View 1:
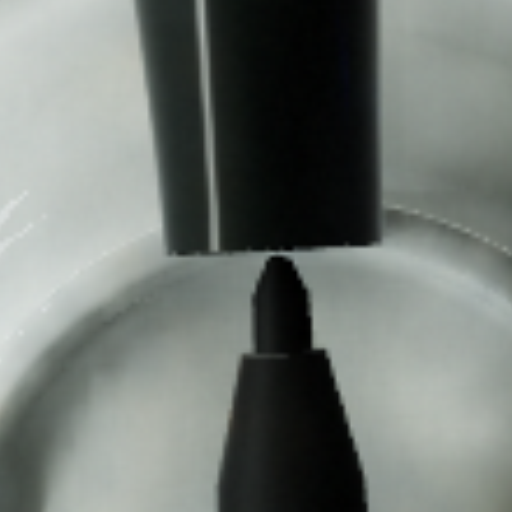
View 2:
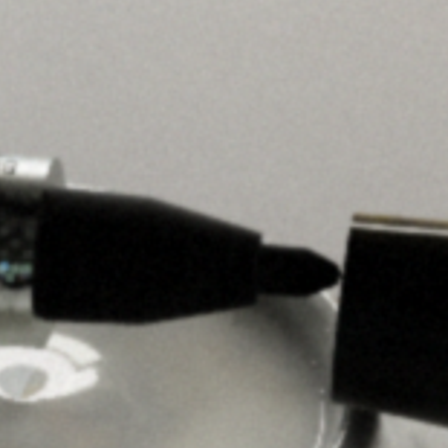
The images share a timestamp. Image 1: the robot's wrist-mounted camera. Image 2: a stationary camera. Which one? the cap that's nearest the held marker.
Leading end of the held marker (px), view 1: (278, 254)
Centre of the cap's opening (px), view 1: (273, 250)
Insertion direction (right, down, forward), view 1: [-0.05, -1.00, -0.03]
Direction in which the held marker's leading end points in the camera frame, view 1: [-0.05, -1.00, -0.08]
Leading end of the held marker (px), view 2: (341, 275)
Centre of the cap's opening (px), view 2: (343, 308)
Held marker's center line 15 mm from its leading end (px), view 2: (157, 261)
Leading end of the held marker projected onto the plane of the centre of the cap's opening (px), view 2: (345, 275)
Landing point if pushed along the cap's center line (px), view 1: (278, 249)

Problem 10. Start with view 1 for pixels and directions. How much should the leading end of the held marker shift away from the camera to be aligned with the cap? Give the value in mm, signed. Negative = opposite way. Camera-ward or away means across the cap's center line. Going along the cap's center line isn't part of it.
3.3

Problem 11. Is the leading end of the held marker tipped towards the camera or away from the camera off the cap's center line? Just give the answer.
Towards

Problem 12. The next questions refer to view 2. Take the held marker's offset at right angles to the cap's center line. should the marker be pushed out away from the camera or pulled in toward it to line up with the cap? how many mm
pushed out away from the camera, 2.0 mm
